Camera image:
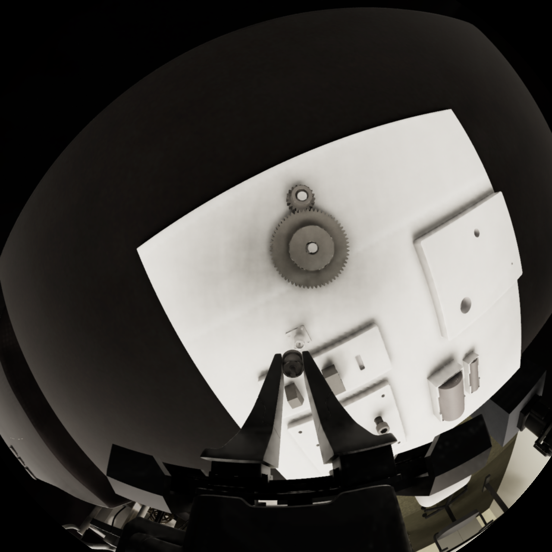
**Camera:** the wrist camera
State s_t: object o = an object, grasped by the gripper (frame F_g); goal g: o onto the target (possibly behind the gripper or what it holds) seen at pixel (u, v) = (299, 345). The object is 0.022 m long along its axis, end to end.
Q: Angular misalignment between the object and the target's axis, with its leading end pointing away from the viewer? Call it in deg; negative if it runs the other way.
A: 0

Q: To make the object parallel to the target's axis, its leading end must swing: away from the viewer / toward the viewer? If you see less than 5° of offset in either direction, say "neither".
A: neither

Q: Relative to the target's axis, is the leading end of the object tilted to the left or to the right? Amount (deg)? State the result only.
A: 0°

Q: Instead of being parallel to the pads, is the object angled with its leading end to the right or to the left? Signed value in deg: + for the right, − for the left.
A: 0

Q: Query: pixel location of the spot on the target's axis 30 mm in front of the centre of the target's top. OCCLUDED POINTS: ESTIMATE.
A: (302, 362)

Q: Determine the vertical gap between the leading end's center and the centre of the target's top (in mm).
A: 25

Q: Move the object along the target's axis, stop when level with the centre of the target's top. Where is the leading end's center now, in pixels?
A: (291, 345)
